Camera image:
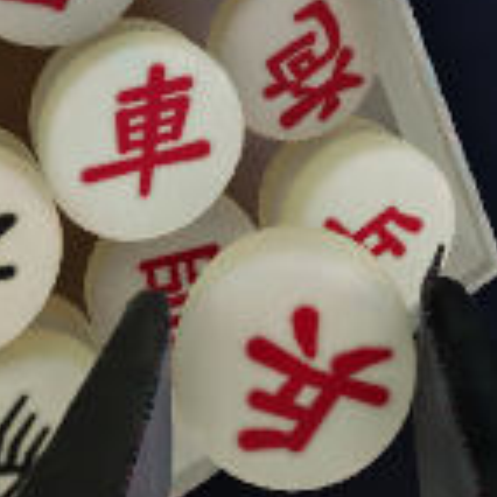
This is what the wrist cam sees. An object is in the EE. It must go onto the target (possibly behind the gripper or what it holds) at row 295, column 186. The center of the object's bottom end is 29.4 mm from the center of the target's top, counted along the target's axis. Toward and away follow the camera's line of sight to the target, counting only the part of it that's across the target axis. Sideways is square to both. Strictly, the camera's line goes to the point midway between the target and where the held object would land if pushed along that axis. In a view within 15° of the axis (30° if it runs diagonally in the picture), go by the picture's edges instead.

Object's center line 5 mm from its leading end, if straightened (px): (311, 355)
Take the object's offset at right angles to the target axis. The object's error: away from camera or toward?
Toward the camera.
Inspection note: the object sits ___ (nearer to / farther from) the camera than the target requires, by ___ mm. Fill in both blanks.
Nearer to, 6.5 mm
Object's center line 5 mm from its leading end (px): (294, 356)
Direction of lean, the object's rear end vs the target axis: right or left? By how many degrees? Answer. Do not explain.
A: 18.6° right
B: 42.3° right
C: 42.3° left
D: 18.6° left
D
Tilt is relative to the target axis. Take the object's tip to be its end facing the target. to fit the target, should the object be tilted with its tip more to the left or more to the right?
left
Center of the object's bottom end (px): (294, 331)
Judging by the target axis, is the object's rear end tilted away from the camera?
No
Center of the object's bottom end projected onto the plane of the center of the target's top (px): (220, 222)
